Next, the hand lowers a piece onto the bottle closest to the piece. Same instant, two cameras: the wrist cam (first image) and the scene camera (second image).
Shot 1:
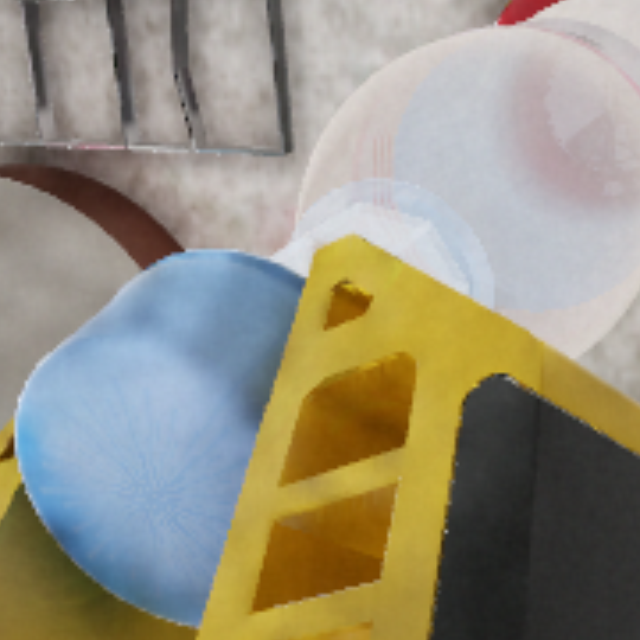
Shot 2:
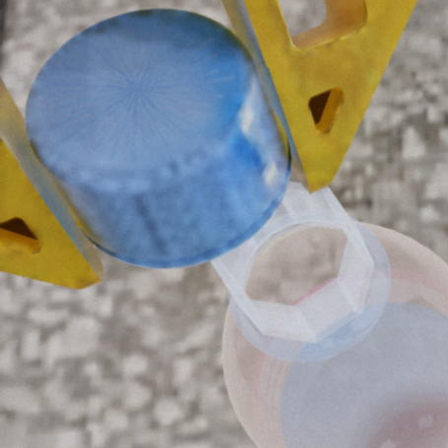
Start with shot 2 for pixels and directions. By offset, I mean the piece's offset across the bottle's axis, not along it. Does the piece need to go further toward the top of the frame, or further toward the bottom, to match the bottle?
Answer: Further toward the top

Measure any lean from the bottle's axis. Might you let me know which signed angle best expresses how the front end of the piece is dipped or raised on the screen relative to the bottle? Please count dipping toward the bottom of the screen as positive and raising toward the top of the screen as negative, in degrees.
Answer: +9°

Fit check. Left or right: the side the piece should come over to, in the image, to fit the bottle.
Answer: Right

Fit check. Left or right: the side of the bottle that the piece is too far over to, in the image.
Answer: Left
